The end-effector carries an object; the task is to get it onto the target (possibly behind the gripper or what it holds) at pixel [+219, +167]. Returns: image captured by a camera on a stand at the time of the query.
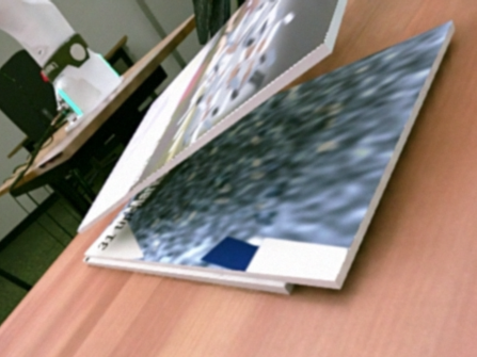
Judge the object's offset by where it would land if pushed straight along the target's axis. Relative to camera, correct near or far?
Near
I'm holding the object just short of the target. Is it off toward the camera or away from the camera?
It's off away from the camera.
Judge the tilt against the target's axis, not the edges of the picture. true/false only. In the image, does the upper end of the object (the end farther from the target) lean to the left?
true
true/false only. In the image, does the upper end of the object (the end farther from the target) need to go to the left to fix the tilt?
false
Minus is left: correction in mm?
-16 mm
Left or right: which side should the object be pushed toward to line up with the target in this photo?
left
